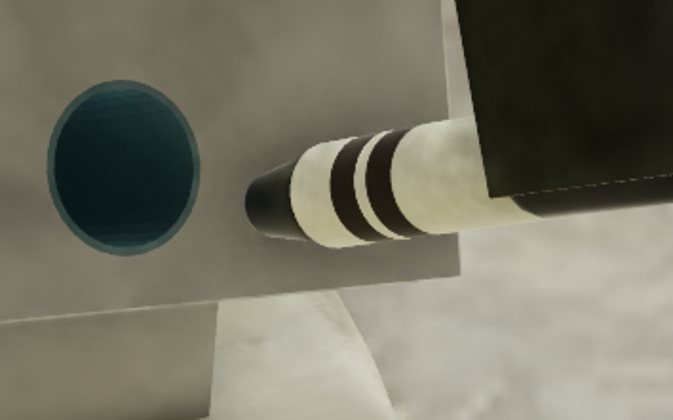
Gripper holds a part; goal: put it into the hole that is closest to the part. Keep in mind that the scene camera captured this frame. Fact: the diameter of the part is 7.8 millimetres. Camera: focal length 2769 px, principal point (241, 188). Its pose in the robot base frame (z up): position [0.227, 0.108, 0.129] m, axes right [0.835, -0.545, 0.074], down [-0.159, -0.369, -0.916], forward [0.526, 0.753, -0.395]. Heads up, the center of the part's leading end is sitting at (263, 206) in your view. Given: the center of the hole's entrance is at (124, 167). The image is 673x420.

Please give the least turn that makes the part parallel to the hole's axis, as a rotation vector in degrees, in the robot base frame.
[3, -2, -4]
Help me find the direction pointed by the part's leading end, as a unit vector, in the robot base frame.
[-0.07, 0.89, -0.45]
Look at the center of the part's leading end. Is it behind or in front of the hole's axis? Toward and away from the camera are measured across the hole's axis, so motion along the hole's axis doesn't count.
behind
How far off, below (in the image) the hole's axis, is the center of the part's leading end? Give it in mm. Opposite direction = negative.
4
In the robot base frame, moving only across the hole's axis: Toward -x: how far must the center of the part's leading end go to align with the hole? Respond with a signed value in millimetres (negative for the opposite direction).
6
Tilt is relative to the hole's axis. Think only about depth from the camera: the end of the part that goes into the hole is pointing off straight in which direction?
Toward the camera
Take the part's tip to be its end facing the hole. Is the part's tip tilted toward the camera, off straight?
Yes.
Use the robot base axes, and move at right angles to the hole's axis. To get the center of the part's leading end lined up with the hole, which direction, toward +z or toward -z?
+z
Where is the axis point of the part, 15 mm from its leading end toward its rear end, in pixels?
(385, 186)
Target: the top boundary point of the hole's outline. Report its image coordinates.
(118, 88)
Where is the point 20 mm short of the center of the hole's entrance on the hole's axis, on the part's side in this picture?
(260, 155)
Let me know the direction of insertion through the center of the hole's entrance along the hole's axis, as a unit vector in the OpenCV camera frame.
[-0.53, 0.04, 0.85]
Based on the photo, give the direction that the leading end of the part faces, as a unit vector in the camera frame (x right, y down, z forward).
[-0.58, 0.10, 0.81]
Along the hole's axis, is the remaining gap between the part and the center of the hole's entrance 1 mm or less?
no
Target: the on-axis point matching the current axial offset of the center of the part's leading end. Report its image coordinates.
(193, 161)
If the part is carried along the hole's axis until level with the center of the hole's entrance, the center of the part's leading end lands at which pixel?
(192, 210)
